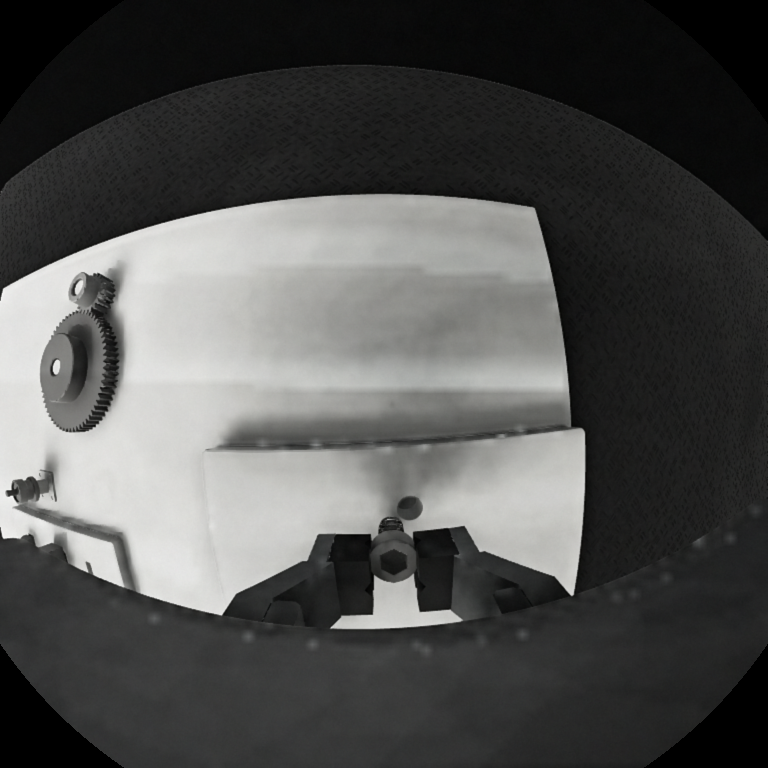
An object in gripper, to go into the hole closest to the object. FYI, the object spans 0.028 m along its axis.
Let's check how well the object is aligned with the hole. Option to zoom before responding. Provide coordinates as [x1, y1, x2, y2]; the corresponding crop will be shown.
[340, 460, 460, 580]
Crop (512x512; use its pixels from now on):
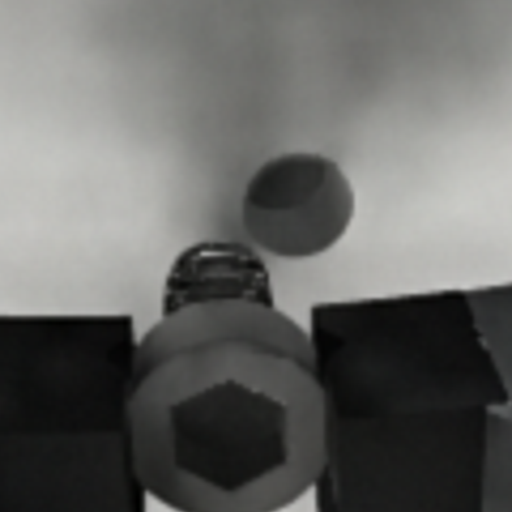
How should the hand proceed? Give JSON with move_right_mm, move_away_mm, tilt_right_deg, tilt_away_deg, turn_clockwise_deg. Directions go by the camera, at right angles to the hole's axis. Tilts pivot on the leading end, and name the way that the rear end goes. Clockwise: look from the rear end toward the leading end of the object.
{"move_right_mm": 8.5, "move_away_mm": -2.7, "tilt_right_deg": 3, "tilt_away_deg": 2, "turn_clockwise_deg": 0}
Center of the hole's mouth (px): (299, 205)
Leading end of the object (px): (216, 286)
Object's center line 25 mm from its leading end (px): (227, 414)
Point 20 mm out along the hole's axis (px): (340, 285)
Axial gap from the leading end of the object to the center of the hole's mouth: 4.3 mm
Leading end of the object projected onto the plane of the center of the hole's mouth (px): (212, 268)
